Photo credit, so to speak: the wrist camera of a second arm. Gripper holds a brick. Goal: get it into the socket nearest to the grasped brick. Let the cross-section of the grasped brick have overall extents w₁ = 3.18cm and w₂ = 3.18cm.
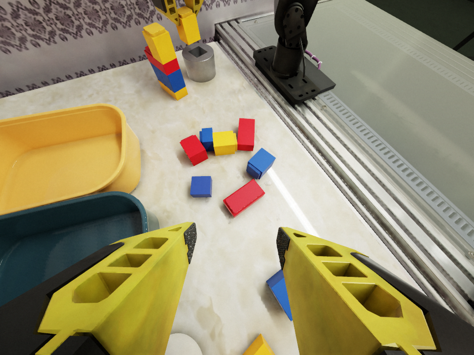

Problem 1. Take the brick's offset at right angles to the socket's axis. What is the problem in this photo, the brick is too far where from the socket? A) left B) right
A
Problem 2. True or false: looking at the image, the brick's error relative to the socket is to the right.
False
